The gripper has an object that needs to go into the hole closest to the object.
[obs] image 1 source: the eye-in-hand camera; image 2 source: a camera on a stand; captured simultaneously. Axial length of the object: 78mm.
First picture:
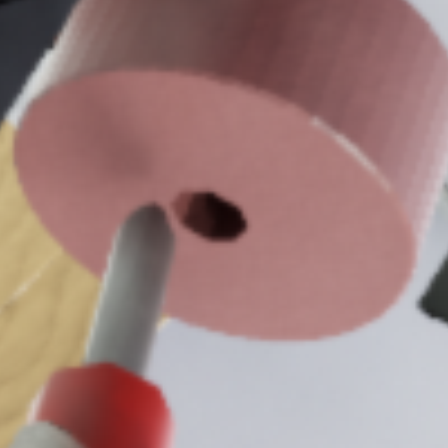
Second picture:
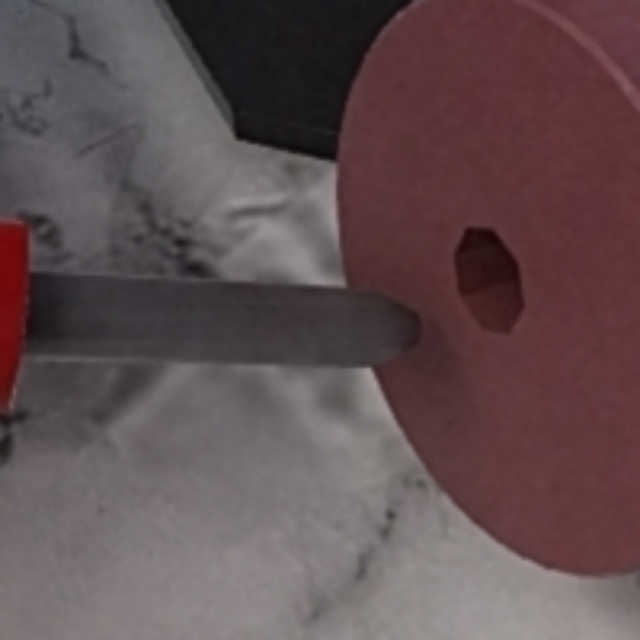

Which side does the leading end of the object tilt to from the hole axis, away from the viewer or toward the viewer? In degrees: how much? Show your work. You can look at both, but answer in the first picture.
If it were straight, the object would be seen about 56° from end-on
It's seen about 39° from end-on
Its rear end leans 56 - 39 = 17° toward the viewer, so its leading end points away from the viewer
Final answer: Away, 17°
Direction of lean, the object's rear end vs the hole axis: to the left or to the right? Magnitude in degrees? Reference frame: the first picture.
Right, 6°
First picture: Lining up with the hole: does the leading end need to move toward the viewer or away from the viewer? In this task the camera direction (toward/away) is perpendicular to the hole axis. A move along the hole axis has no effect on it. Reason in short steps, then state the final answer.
The first picture: leading end at [152, 212], hole at [209, 216]
The second picture: leading end at [416, 329], hole at [487, 280]
Let g be the gap along the axis, d the offset away from the first picture's camera, and s the offset to the right in the first picture
s ≈ -6.8 mm
In the first picture it looks 2.2 mm out along the axis: 0.82 g + 0.57 d + 0.01 s = 2.2
In the second picture it looks 7.7 mm out along the axis: 0.82 g - 0.38 d - 0.44 s = 7.7
Solving: g = 4.6 mm, d = -2.6 mm
Final answer: Away
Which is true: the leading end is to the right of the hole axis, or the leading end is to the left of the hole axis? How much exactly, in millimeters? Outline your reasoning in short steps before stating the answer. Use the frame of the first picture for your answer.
Leading end at [152, 212], hole at [209, 216]
Gap along the axis ≈ 4.6 mm
Pushed straight in, it lands at [164, 184]
Its miss has a component of 53.4 px to the left
Scale that way ≈ 7.91 px/mm
Offset = 53.4 / 7.91 = 6.8 mm
Final answer: Left, 6.8 mm
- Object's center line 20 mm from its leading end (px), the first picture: [127, 317]
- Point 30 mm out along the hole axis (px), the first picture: [130, 408]
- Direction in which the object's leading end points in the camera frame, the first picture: [0.11, -0.63, 0.77]
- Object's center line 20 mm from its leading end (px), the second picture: [208, 321]
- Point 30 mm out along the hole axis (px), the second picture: [185, 369]
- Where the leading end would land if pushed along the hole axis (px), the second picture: [455, 317]
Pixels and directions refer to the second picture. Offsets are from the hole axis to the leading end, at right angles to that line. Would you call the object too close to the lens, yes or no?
No
